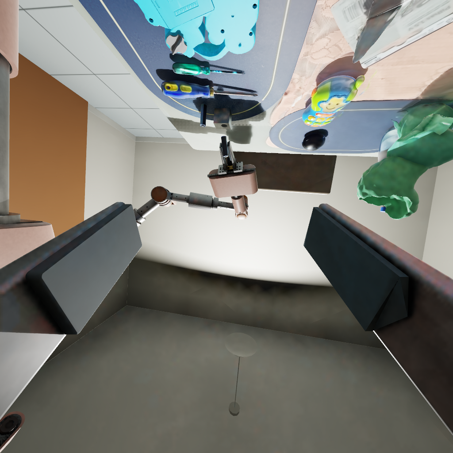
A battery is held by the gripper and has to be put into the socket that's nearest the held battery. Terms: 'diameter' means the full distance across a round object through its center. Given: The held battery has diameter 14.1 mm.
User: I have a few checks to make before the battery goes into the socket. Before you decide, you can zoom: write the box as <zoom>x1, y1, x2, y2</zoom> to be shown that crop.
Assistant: <zoom>180, 110, 280, 210</zoom>
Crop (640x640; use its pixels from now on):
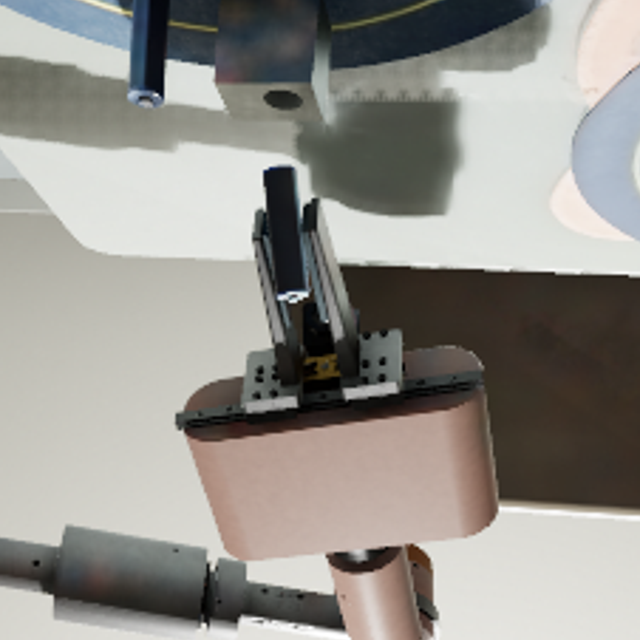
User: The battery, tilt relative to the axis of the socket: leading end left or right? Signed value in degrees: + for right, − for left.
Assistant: -12
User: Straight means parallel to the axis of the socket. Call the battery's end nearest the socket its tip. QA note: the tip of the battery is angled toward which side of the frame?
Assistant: Left
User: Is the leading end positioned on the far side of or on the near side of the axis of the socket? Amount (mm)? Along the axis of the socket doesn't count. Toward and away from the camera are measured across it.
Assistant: Unclear from this view: probably between 7 mm to the near side and 4 mm to the far side. A closer look or another angle would help.
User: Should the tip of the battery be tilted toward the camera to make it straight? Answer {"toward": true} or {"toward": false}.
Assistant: {"toward": false}
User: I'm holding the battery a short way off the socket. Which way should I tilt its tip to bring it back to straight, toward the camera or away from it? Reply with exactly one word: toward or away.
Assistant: away
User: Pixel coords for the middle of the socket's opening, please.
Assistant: (283, 100)
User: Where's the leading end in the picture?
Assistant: (279, 169)
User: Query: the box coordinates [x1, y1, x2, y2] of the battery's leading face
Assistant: [262, 163, 296, 175]
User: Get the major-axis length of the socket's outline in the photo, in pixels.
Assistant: 40 px
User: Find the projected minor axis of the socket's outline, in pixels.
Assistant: 20 px
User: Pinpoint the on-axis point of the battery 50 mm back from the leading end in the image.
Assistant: (293, 299)
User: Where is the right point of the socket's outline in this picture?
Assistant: (302, 102)
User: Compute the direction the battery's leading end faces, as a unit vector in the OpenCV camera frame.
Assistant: [-0.11, -0.98, -0.19]
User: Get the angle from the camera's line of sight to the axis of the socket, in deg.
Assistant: 64°
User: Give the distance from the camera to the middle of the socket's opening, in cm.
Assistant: 51.9 cm
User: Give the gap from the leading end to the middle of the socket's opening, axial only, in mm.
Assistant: 26 mm
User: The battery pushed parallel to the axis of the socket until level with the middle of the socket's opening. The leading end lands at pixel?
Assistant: (285, 101)
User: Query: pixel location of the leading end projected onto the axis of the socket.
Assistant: (277, 167)
